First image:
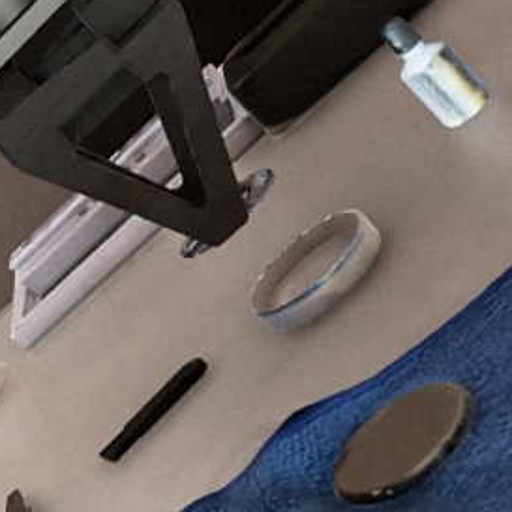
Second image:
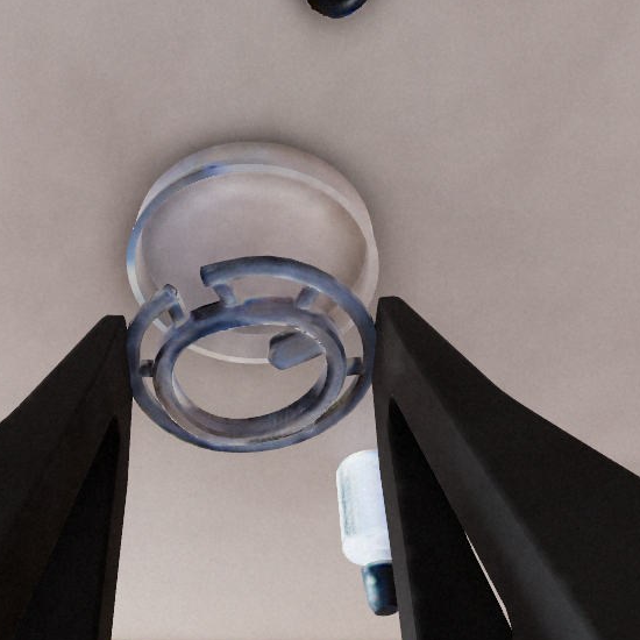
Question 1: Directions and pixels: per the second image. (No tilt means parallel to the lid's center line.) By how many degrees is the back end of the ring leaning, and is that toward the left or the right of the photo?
3°, toward the right.

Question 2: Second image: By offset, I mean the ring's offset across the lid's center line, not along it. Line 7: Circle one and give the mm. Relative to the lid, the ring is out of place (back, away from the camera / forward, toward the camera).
Forward, toward the camera, 6.9 mm

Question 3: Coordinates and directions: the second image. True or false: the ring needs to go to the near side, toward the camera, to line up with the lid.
False
